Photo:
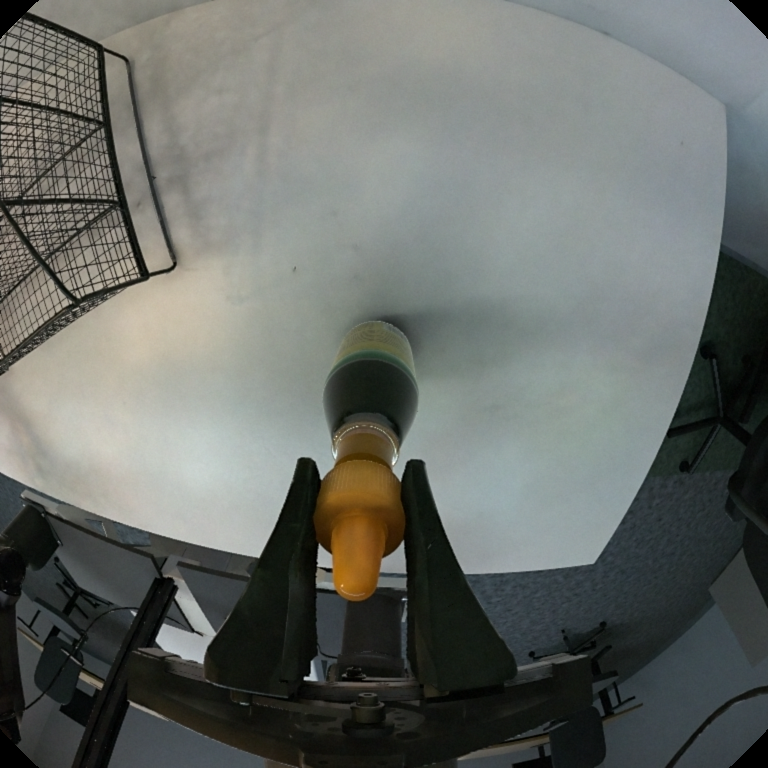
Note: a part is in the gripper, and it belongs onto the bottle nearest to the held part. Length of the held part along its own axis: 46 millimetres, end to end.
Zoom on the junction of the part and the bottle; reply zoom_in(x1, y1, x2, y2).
zoom_in(250, 380, 520, 650)
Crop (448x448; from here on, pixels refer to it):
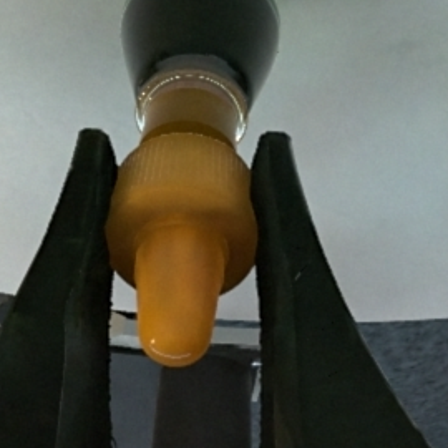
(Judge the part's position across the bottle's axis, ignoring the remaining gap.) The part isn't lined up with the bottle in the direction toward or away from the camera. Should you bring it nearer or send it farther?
Farther
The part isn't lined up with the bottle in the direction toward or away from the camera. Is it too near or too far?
Too near
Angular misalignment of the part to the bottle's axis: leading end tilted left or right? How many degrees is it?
left, 1 degree
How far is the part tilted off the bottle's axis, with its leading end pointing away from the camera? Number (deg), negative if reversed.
10
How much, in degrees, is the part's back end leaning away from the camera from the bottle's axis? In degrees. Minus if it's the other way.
-10
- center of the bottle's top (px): (186, 161)
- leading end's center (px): (184, 194)
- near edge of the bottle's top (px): (191, 120)
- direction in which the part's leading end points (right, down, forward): [-0.02, -0.26, 0.97]
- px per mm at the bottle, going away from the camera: 3.1
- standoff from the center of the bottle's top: 18.7 mm
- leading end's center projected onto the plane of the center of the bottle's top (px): (189, 142)
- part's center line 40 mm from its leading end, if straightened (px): (169, 350)
